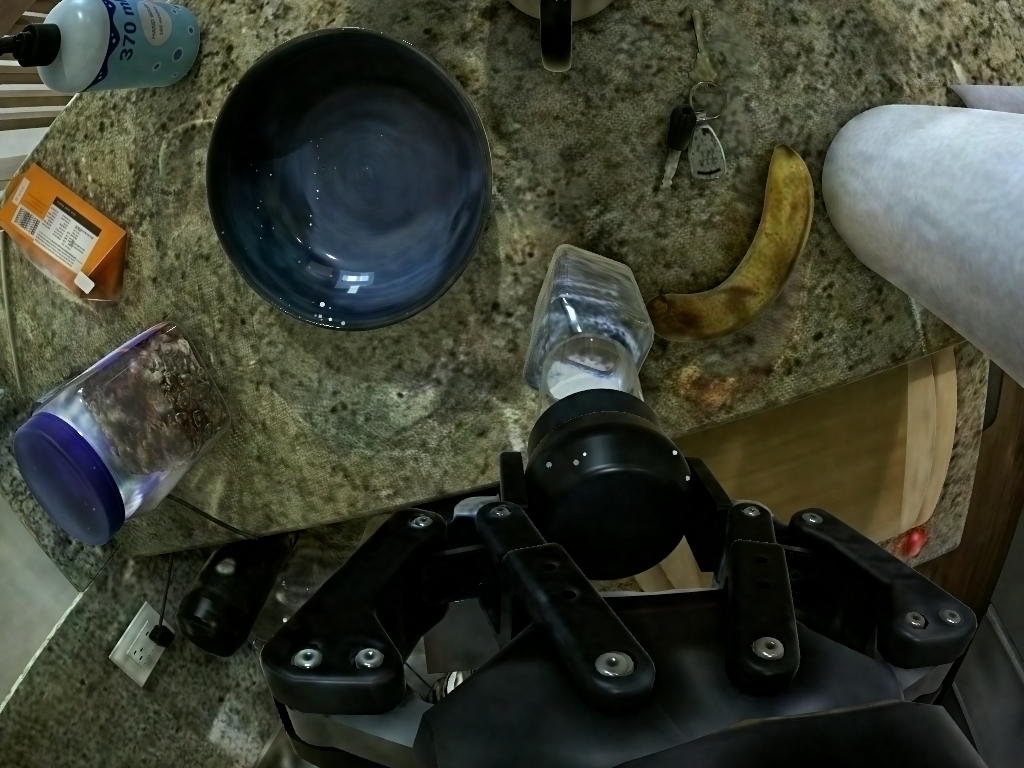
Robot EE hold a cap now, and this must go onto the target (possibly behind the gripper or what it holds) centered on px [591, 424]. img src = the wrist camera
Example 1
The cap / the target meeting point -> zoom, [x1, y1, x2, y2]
[430, 300, 710, 580]
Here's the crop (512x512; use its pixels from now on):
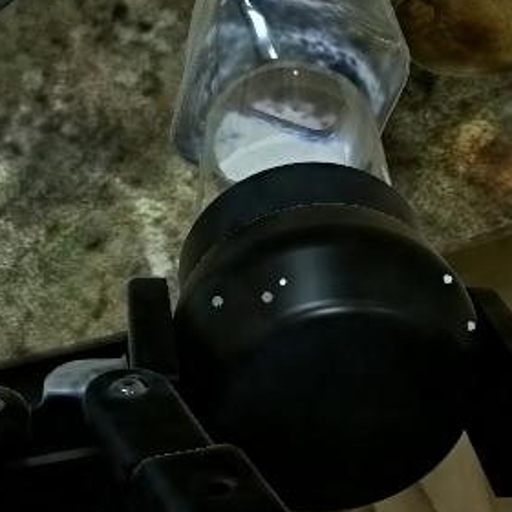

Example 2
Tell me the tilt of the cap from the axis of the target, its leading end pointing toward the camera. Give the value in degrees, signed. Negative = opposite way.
-0.8

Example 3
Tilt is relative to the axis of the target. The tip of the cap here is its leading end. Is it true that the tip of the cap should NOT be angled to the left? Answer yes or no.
yes

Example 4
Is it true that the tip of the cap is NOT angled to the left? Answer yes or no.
no

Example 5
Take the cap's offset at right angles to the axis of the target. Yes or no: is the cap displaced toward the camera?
Yes
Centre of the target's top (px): [295, 226]
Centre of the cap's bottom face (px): [303, 272]
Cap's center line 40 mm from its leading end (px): [334, 415]
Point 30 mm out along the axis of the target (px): [299, 311]
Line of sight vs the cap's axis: 35.0 degrees
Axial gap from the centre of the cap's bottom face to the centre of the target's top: 27.1 mm
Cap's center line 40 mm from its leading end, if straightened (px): [310, 420]
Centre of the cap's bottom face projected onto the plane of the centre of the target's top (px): [299, 198]
